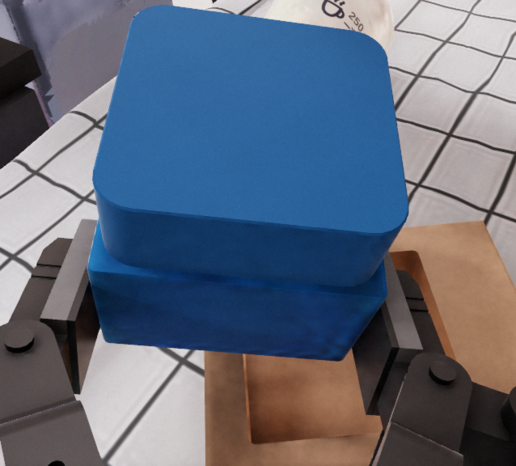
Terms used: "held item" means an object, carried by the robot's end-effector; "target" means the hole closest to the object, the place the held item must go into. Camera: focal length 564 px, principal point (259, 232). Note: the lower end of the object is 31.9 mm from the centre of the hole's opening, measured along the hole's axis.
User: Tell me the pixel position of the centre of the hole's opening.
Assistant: (343, 335)
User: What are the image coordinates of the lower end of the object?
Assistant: (232, 249)
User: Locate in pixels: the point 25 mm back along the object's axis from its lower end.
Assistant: (242, 198)
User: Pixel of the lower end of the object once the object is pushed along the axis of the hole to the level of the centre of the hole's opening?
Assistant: (240, 312)
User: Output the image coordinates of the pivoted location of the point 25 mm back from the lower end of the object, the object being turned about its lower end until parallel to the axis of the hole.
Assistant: (224, 186)
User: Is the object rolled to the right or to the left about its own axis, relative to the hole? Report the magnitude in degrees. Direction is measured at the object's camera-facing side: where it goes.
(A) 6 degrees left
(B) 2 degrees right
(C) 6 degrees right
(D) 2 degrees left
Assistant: A
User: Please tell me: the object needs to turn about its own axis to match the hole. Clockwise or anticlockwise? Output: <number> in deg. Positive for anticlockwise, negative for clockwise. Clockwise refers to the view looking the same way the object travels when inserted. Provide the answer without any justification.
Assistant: 6
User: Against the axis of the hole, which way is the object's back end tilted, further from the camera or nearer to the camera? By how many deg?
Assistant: 9 degrees nearer
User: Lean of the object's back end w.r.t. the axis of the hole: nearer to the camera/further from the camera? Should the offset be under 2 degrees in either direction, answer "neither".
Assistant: Nearer
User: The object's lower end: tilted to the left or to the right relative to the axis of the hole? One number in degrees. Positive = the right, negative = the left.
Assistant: -11
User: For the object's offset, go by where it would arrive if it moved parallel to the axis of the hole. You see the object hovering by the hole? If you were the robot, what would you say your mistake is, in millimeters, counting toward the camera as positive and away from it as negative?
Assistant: -8.8 mm
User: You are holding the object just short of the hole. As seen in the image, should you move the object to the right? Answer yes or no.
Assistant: Yes
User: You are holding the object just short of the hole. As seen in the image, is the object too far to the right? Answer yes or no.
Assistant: No
